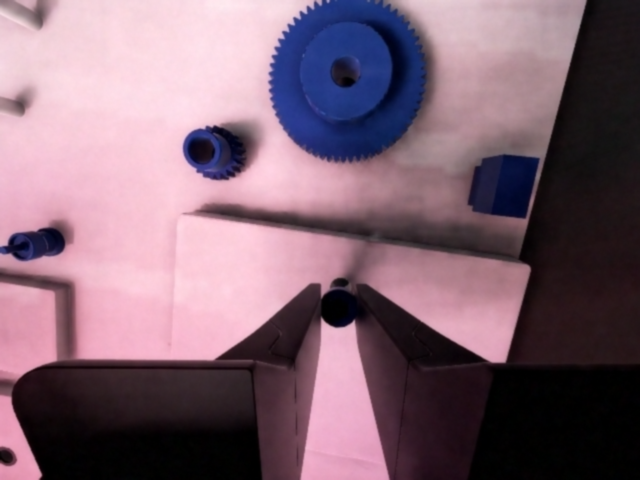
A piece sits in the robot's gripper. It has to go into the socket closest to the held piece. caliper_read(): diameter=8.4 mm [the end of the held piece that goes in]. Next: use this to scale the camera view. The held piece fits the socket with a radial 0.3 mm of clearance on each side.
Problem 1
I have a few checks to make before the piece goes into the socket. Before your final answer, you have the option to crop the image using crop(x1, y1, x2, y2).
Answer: crop(270, 240, 370, 340)
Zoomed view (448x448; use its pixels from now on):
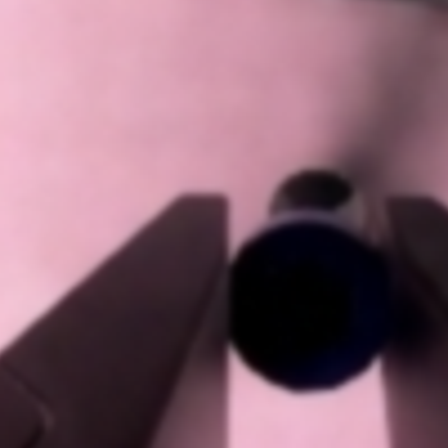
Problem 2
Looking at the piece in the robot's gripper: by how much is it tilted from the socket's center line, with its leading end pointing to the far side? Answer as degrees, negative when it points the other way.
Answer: 12.0
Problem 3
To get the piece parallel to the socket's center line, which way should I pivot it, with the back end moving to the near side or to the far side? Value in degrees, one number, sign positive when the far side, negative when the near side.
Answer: 12.0
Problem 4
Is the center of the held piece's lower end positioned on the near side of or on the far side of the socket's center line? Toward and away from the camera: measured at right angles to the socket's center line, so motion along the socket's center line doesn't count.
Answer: far side
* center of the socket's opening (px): (316, 215)
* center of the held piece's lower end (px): (311, 246)
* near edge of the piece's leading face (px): (313, 202)
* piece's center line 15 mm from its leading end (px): (310, 272)
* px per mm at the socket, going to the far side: 9.9
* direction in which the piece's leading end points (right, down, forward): [0.07, 0.04, 1.00]
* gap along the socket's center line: 1.9 mm
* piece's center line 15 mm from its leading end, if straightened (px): (308, 309)
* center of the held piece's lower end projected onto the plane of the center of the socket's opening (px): (311, 239)
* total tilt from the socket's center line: 12.0 degrees
